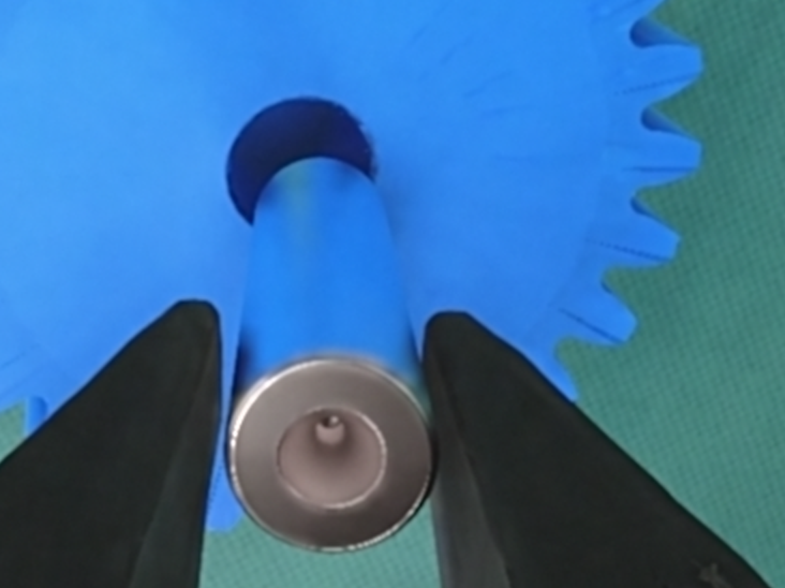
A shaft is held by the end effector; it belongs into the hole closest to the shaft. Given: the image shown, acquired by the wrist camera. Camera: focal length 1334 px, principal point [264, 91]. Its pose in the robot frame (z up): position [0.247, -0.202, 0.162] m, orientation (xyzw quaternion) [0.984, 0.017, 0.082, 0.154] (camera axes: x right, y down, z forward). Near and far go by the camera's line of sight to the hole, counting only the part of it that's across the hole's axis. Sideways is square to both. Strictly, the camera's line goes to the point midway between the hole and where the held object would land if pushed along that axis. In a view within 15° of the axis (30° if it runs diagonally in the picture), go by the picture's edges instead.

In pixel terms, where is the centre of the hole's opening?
[302, 169]
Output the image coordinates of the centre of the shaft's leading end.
[319, 220]
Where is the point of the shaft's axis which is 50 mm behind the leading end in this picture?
[331, 457]
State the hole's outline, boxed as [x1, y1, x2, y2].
[231, 102, 372, 235]
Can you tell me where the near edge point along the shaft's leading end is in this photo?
[292, 162]
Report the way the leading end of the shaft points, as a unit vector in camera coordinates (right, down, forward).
[0.03, -0.17, 0.99]
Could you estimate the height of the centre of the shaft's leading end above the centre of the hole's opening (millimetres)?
4.9 mm
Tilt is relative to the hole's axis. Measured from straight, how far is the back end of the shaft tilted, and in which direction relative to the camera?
12.2°, toward the camera
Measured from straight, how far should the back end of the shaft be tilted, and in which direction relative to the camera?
12.2°, away from the camera
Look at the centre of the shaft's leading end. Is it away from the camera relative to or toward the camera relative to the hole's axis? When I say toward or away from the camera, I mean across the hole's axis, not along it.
away
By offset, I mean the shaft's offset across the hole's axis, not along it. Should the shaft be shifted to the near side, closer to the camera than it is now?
Yes
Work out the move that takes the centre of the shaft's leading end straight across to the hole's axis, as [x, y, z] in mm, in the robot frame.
[-1.0, 3.1, 0.0]
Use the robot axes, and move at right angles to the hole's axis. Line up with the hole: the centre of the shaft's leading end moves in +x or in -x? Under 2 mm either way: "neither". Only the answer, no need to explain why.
neither
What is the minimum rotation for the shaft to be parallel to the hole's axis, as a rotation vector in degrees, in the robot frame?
[8, 11, 0]
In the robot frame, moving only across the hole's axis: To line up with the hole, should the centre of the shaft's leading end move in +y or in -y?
+y
